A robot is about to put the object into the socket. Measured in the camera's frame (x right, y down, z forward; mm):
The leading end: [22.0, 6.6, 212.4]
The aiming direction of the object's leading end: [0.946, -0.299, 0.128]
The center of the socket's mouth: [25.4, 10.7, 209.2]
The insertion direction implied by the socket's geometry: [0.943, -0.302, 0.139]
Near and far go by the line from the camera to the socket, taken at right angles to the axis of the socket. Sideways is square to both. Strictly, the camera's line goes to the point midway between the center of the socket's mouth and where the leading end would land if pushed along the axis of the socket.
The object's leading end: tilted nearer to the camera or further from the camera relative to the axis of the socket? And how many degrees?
nearer, 1 deg
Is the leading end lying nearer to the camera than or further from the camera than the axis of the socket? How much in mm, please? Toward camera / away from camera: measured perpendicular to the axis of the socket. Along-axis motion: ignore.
further, 3.1 mm
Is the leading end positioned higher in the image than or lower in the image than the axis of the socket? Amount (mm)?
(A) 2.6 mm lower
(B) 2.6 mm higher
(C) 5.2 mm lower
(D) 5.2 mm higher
D
